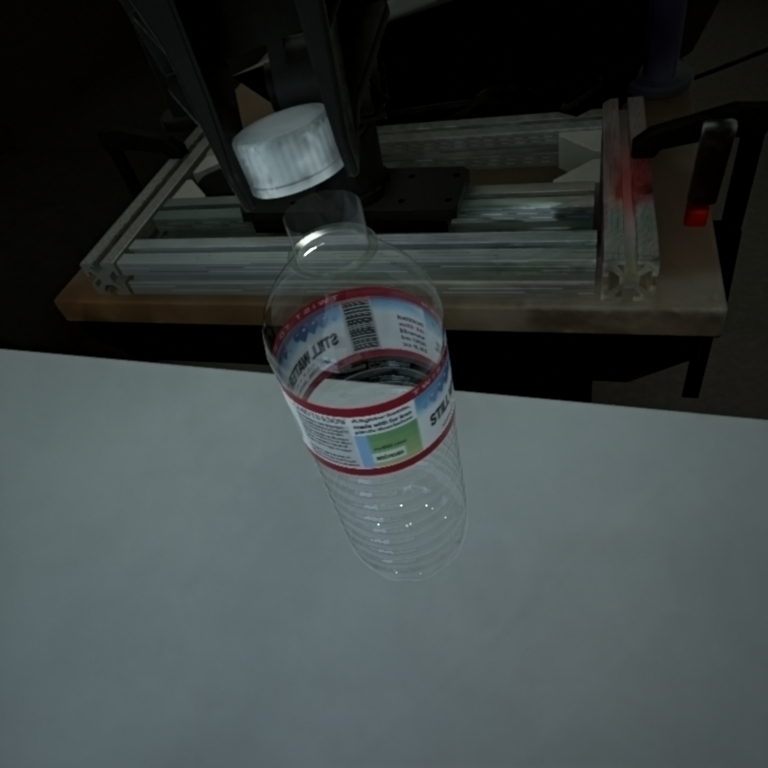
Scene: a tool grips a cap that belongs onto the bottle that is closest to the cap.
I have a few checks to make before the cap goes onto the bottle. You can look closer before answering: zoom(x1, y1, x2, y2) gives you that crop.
zoom(140, 80, 420, 360)
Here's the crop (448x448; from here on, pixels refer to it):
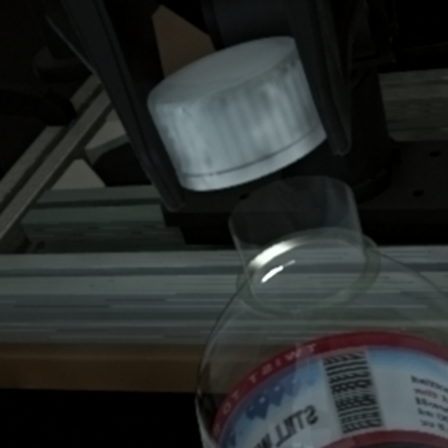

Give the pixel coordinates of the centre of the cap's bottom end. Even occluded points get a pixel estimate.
(254, 150)

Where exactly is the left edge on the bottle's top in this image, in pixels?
(235, 288)

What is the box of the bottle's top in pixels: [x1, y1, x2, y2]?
[235, 226, 380, 314]

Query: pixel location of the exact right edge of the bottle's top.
(379, 248)

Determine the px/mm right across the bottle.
5.0

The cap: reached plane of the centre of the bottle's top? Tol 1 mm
No

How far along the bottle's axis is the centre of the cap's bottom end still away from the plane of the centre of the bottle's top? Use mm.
29.9 mm

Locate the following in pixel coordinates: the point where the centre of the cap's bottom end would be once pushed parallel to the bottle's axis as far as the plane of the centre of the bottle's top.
(295, 290)

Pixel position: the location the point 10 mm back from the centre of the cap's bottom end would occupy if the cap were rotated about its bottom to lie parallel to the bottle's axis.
(239, 95)

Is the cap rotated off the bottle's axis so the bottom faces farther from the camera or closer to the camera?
Closer

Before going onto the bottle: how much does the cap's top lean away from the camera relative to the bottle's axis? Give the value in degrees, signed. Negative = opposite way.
9.1

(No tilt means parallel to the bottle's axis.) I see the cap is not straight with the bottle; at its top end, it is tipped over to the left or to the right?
It is tipped to the left.

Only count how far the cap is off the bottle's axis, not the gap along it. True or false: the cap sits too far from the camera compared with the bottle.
False

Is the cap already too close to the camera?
Yes

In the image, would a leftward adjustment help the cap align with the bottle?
No

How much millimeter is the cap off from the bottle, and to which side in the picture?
3.4 mm to the left
